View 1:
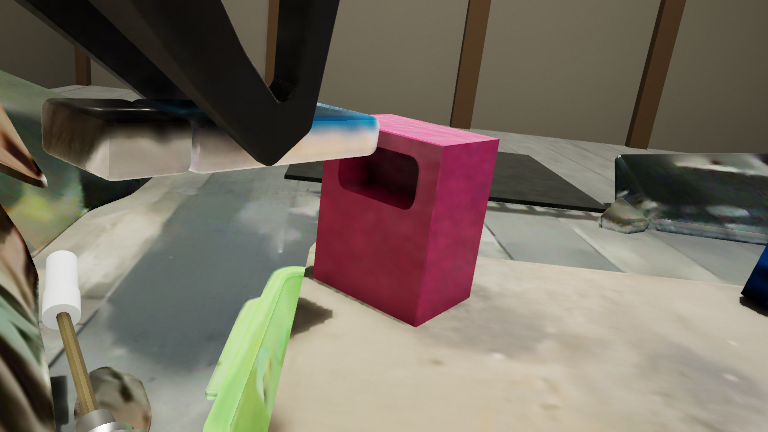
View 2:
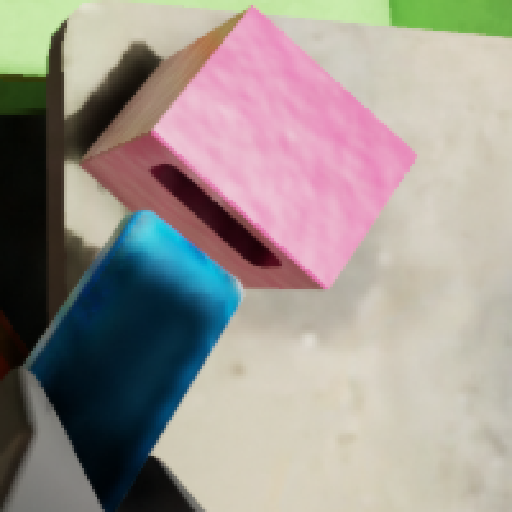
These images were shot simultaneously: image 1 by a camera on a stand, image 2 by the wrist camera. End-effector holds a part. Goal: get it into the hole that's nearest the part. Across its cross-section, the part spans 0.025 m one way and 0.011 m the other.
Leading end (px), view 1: (346, 128)
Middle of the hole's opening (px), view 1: (376, 173)
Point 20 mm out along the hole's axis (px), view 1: (330, 181)
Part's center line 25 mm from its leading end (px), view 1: (284, 130)
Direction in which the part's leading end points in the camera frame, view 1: [0.56, -0.15, 0.82]
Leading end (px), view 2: (189, 246)
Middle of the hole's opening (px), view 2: (213, 216)
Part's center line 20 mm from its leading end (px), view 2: (128, 342)
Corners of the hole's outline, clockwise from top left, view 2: (144, 169), (170, 160), (288, 266), (254, 267)
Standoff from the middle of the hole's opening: 11 mm
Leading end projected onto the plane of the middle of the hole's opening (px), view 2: (225, 198)
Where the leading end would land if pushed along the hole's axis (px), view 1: (371, 126)
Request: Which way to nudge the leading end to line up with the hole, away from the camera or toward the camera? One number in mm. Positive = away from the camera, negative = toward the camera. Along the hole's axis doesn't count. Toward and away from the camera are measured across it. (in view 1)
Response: 0
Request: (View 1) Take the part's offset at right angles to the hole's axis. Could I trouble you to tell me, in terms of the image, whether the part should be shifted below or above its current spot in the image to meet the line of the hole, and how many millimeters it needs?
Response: Below, 14 mm
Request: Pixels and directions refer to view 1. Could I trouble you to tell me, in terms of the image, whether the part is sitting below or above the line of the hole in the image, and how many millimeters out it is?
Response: Above, 14 mm
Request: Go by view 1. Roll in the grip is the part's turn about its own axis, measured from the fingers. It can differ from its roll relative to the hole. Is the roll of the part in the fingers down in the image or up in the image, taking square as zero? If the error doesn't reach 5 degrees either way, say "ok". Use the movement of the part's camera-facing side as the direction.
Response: Up
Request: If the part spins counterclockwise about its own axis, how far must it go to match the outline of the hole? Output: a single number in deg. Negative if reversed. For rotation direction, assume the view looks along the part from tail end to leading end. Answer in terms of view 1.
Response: 1
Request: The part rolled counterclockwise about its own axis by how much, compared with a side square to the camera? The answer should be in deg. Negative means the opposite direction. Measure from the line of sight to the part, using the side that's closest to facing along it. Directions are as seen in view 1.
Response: -13
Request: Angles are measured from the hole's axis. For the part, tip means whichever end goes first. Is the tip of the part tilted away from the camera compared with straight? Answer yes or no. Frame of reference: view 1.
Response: yes
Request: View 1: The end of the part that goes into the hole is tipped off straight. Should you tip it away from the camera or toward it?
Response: toward
